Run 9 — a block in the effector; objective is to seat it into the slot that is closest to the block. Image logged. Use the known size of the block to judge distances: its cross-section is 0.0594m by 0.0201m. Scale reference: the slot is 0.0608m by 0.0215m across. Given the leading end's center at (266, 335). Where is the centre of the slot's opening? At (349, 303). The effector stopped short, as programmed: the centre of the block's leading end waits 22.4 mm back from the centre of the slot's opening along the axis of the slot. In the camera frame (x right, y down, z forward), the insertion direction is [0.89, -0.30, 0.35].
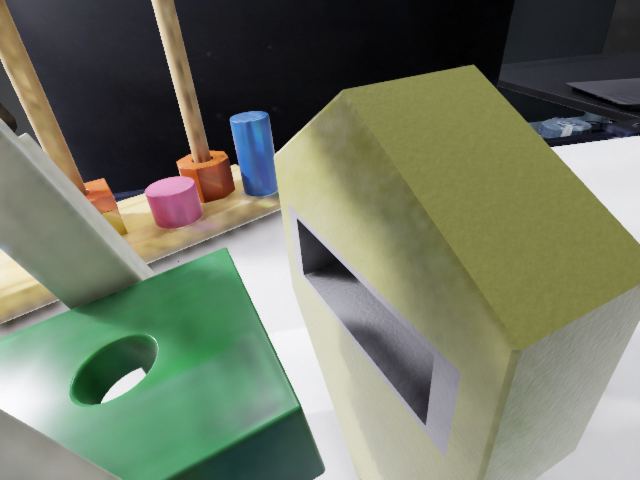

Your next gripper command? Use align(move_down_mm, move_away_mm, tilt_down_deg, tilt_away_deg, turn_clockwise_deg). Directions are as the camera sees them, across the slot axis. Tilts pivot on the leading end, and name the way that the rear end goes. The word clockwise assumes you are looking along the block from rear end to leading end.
align(0.4, -0.1, -3, -7, 3)
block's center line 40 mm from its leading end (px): (89, 419)
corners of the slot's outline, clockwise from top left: (296, 217), (434, 356), (425, 426), (303, 274)
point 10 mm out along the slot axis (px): (314, 318)
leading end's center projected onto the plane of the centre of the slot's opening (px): (348, 301)
